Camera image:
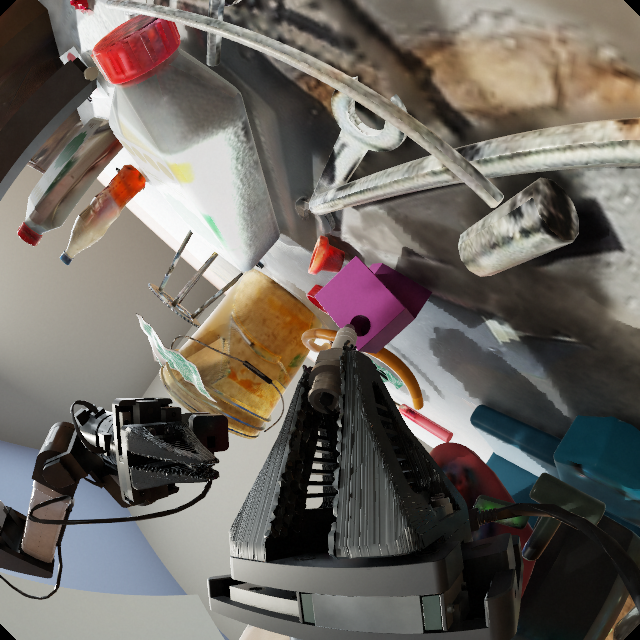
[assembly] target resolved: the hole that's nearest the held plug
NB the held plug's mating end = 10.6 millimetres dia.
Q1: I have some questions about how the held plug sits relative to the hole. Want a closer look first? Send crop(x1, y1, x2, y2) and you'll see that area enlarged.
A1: crop(280, 270, 400, 390)
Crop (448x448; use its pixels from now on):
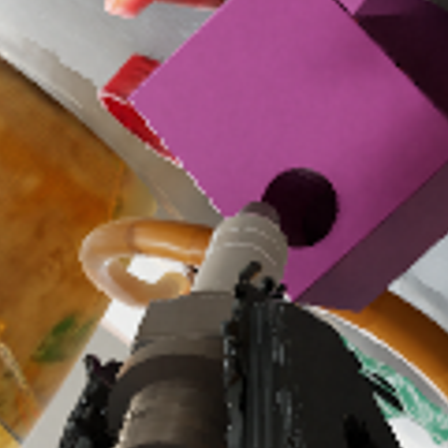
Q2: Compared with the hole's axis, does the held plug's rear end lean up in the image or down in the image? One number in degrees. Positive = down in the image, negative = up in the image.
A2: 29
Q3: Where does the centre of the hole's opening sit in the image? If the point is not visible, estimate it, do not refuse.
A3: [298, 207]
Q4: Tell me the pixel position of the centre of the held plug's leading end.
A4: [259, 218]
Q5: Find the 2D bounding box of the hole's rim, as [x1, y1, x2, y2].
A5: [260, 167, 338, 248]
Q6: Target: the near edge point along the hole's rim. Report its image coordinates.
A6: [335, 221]
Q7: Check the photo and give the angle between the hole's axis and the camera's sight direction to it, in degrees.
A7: 18°
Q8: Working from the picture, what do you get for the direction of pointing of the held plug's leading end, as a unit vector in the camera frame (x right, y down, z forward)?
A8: [0.23, -0.45, 0.86]
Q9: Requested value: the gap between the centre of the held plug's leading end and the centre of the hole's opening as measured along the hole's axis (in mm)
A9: 10.7 mm
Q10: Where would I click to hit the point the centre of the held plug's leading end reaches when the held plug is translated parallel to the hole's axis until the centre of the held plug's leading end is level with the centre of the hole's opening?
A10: [282, 226]
